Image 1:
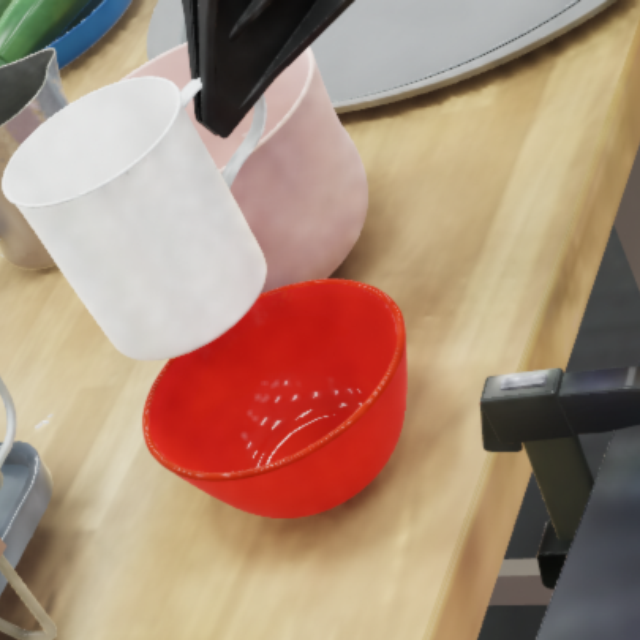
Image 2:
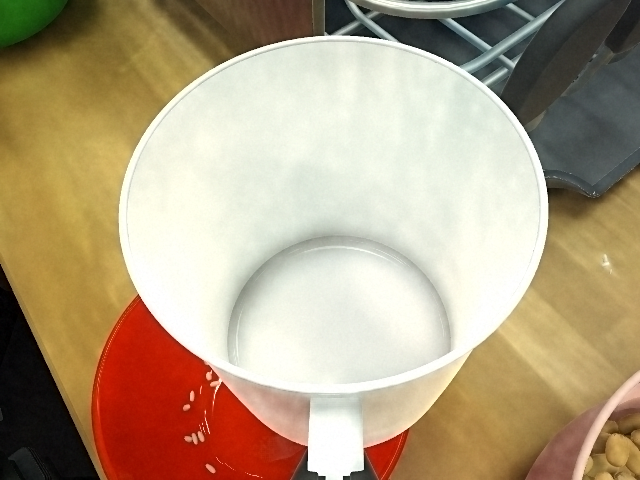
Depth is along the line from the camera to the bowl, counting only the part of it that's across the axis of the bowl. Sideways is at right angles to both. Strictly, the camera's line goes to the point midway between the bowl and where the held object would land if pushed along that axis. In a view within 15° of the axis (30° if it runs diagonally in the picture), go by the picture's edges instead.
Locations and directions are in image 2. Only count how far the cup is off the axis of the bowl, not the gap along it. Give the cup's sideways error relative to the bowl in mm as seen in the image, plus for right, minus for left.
+30.8 mm

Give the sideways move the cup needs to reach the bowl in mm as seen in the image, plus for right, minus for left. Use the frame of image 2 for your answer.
-30.8 mm
